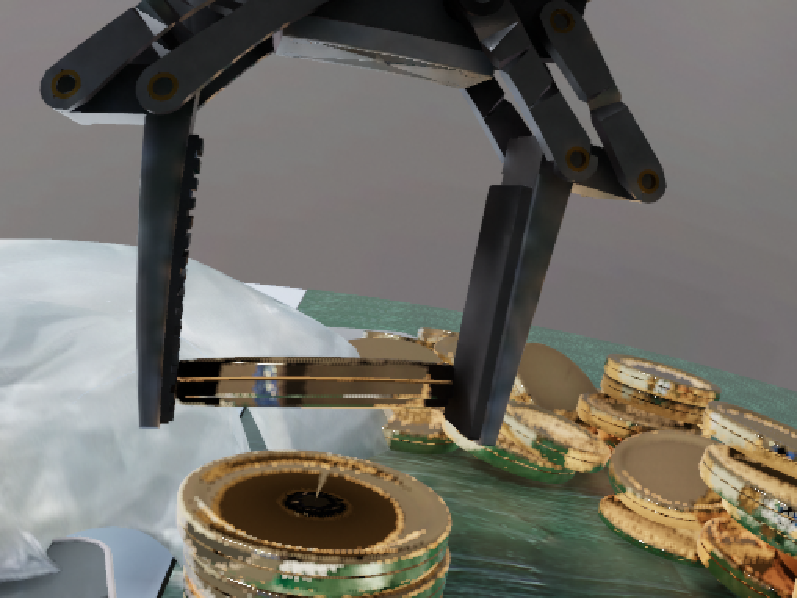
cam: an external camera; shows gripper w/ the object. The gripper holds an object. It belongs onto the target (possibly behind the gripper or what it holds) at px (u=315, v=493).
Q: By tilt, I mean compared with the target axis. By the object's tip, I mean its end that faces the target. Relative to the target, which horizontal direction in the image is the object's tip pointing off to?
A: Right
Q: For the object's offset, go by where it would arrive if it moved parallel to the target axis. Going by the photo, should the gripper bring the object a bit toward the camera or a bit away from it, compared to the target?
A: A bit toward the camera, 6 mm.
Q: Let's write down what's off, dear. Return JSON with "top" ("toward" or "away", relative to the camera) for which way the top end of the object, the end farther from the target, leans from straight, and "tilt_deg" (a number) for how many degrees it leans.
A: {"top": "away", "tilt_deg": 13}
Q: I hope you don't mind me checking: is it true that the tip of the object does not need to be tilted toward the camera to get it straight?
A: Yes
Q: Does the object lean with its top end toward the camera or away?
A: away
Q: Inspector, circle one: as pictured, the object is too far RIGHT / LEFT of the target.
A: Left
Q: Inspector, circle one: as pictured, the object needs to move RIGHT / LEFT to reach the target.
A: Right
